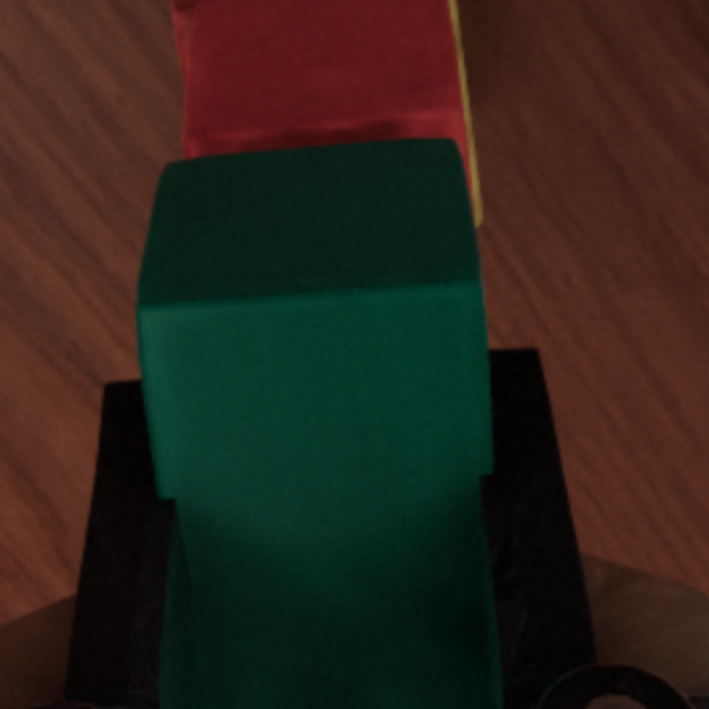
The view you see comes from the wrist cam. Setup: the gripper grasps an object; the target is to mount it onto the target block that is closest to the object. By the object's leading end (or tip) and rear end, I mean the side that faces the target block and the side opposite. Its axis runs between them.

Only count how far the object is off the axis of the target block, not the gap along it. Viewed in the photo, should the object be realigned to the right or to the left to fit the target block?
Right
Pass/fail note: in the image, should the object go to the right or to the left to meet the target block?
To the right
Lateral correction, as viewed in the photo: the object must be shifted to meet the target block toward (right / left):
Right
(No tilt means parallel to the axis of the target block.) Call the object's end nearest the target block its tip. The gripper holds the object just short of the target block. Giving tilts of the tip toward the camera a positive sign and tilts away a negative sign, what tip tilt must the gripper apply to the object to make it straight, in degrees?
+10°
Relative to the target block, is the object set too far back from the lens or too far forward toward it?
Too far forward toward the lens, 2.0 mm.
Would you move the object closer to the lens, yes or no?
No
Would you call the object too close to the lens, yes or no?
Yes
